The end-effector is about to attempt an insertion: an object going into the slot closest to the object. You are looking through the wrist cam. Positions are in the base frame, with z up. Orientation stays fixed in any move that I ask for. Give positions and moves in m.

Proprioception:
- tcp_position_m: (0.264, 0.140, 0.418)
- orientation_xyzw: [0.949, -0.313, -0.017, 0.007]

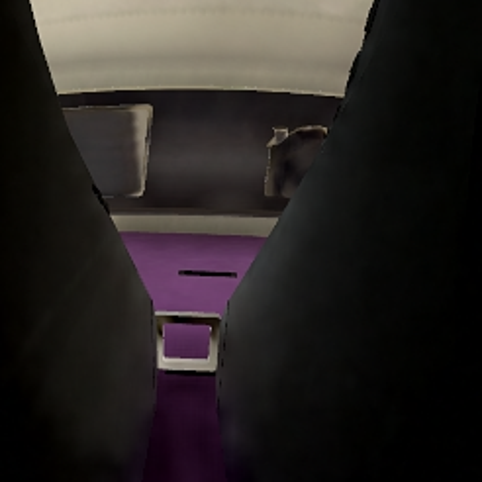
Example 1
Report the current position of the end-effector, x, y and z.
(0.264, 0.140, 0.418)
